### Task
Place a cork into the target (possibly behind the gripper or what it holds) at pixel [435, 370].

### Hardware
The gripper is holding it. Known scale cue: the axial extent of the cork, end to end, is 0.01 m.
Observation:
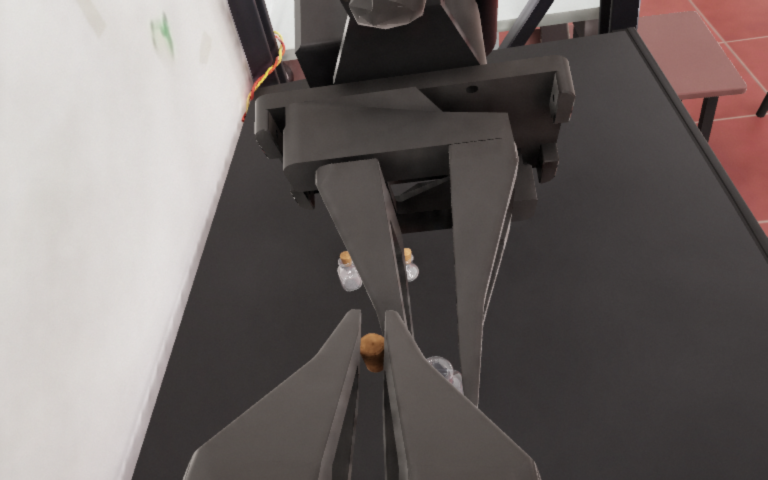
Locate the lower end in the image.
(377, 366)
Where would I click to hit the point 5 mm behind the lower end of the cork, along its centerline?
(374, 354)
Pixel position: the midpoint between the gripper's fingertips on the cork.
(372, 329)
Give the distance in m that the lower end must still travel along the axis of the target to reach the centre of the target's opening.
0.0116 m
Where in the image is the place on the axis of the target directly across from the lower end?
(430, 345)
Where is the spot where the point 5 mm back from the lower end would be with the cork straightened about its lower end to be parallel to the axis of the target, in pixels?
(374, 355)
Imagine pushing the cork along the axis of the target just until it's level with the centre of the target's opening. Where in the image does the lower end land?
(383, 389)
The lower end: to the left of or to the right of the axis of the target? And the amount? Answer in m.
Left, 0.0157 m
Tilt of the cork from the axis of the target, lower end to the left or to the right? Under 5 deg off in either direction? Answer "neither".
neither
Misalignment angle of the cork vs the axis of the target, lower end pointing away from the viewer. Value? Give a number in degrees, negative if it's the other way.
-1
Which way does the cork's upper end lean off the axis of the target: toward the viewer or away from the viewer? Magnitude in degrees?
Away, 1 deg
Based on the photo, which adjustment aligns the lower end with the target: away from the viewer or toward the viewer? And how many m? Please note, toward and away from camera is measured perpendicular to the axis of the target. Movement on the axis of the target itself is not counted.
Away, 0.0026 m
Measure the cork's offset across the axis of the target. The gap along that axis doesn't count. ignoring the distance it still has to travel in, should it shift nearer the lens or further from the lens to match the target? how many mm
further from the lens, 2.6 mm
